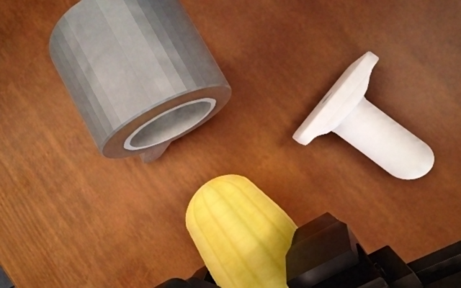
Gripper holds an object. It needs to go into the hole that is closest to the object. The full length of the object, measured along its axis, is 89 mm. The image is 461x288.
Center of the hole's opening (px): [173, 125]
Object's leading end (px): [205, 183]
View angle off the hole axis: 75°
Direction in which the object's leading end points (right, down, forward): [-0.60, -0.79, 0.10]
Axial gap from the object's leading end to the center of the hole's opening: 26.2 mm
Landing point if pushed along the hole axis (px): [172, 125]
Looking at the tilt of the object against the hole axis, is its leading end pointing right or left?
Left
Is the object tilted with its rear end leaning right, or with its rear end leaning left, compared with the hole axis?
Right
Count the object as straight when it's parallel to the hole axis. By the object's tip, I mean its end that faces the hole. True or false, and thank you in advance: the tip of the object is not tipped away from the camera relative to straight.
False
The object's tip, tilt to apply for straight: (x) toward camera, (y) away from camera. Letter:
x
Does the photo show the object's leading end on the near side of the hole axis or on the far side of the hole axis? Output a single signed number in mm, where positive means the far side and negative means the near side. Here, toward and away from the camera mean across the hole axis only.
-0.8
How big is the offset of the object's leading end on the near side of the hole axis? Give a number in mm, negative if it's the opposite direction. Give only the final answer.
0.8
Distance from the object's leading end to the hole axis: 0.8 mm
